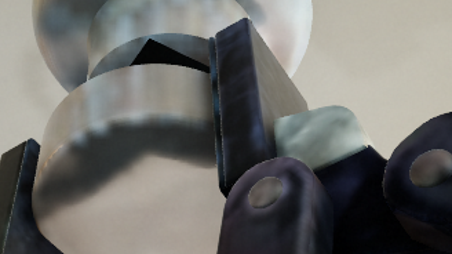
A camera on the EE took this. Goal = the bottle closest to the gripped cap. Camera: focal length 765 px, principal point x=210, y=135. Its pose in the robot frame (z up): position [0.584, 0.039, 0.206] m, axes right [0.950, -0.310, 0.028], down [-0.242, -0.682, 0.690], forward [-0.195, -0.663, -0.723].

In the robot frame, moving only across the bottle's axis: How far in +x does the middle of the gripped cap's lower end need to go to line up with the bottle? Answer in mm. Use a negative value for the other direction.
3.6
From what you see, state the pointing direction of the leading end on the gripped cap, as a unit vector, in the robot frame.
[-0.05, -0.07, -1.00]
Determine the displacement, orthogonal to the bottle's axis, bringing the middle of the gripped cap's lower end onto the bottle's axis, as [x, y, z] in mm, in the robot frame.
[3.6, 2.6, 0.0]
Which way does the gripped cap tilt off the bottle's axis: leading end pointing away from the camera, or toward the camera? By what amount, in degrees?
Away, 4.4°
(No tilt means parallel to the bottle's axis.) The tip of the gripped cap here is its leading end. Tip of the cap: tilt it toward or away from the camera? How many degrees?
Toward, 4.4°
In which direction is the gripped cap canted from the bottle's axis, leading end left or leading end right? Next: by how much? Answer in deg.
Left, 1.1°
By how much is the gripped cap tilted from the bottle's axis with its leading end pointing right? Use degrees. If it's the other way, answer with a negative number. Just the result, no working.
-1.1
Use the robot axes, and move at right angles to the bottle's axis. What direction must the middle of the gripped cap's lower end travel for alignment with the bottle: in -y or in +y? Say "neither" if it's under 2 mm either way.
+y
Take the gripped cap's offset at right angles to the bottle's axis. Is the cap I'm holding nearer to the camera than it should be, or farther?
It's farther than it should be.
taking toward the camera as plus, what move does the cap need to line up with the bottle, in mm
+3.7 mm
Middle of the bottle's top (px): x=171, y=103
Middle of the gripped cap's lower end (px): x=157, y=159
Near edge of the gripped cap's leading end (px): x=158, y=63
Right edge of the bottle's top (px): x=259, y=105
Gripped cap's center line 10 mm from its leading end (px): x=156, y=199
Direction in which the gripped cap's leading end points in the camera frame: [-0.05, -0.63, 0.77]
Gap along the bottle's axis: 10.2 mm
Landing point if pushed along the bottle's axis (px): x=158, y=118
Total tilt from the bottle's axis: 4.6°
